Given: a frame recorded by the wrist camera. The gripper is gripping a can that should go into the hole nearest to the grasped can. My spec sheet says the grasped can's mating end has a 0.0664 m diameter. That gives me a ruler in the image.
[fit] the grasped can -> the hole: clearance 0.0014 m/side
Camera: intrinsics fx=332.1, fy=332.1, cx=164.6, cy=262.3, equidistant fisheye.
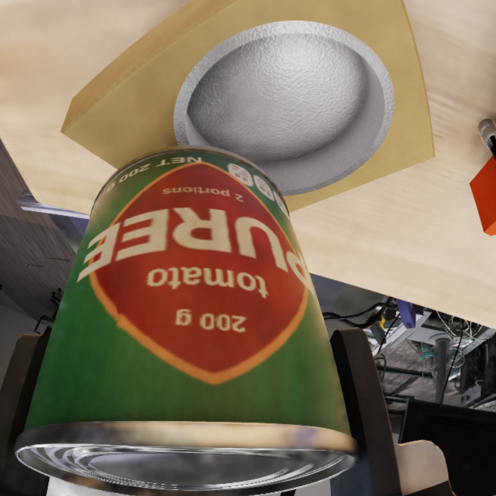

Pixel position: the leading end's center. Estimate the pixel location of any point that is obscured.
(189, 237)
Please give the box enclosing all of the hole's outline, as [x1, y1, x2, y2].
[185, 32, 384, 190]
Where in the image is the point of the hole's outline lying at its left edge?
(188, 141)
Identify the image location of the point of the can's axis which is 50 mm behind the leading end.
(188, 376)
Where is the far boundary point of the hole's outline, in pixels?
(288, 190)
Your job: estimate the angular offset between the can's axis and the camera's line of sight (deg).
40°
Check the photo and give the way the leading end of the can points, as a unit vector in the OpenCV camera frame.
[0.05, -0.70, 0.72]
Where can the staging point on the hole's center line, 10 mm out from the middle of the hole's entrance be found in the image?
(296, 147)
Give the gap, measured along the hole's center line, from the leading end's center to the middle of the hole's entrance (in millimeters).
28 mm
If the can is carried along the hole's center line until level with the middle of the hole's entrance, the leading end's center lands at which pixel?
(188, 174)
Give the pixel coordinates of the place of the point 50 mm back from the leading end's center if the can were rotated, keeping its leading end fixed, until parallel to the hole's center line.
(191, 393)
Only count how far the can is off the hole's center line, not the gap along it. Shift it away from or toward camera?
Toward
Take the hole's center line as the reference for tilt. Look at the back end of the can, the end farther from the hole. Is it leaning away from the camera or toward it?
Toward it
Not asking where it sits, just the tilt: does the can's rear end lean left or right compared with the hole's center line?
Right
